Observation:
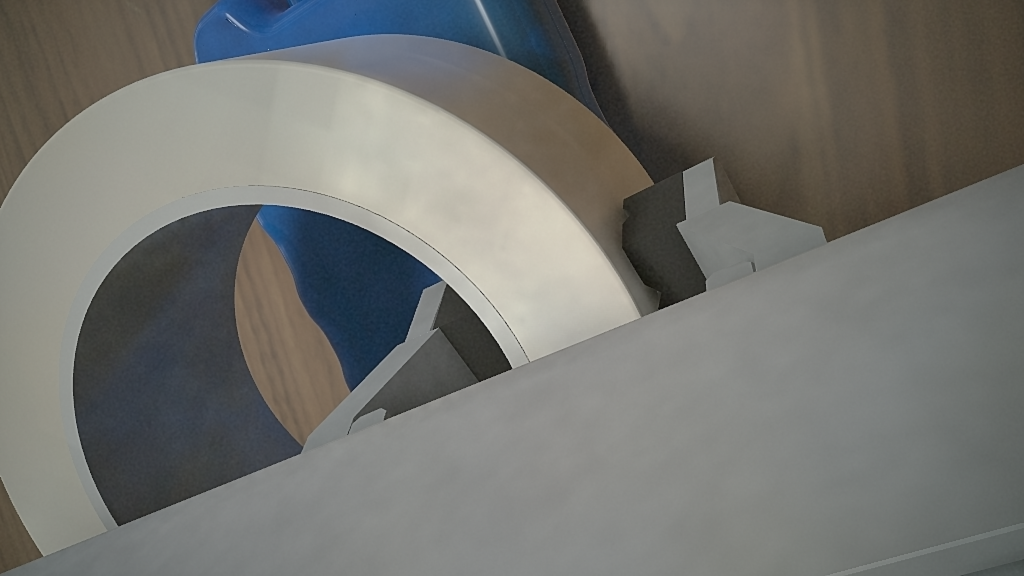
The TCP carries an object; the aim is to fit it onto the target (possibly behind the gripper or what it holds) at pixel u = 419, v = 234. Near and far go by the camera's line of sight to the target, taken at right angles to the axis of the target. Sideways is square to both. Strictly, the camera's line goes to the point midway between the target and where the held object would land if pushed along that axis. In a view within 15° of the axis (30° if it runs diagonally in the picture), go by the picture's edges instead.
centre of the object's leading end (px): [408, 333]
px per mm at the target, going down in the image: 4.6
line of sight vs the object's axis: 30.2°
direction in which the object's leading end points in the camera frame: [0.25, -0.32, 0.91]
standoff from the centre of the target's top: 21.5 mm
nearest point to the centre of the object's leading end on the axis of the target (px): [367, 266]
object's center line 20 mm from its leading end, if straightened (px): [354, 376]
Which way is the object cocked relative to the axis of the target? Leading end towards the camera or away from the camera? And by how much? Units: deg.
8.7° away
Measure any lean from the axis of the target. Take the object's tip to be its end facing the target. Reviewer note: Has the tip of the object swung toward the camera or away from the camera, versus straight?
The tip has swung 8.7° away from the camera.
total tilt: 9.4°
